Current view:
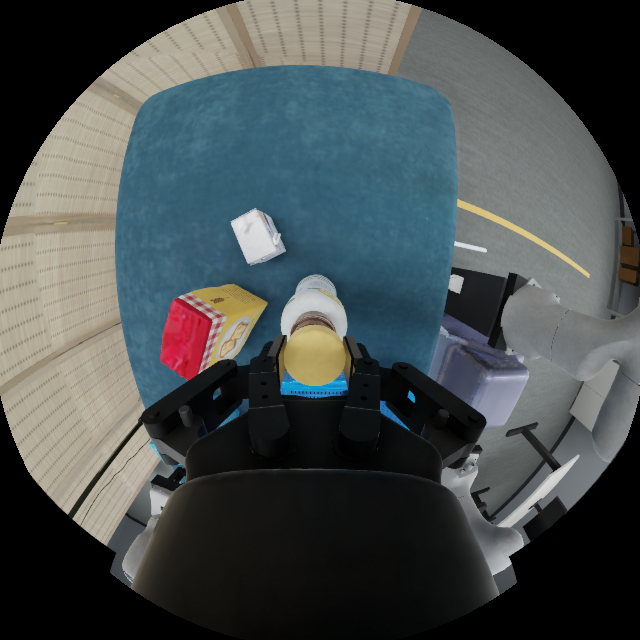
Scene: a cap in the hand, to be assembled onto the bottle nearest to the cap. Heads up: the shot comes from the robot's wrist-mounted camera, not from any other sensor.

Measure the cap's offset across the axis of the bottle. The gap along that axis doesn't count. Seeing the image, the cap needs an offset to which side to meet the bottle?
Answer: The left
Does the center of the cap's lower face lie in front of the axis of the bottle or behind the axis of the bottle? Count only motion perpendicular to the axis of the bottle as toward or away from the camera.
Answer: In front
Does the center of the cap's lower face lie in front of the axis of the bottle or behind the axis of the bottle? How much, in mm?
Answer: In front, 3.1 mm
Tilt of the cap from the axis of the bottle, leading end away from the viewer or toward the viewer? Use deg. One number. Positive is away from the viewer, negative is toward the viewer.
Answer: -0.1
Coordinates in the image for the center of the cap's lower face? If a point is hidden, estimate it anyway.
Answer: (314, 351)
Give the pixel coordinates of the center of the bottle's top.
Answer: (312, 345)
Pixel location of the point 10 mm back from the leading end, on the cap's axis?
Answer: (314, 358)
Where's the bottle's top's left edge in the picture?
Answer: (290, 343)
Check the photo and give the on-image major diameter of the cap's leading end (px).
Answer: 58 px
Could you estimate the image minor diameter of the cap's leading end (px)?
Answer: 52 px
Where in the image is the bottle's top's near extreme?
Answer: (313, 323)
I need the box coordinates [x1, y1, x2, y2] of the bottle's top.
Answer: [290, 323, 335, 364]
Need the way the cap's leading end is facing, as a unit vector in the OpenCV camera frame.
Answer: [0.00, -0.30, 0.96]
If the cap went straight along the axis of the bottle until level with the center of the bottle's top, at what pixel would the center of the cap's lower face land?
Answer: (315, 341)
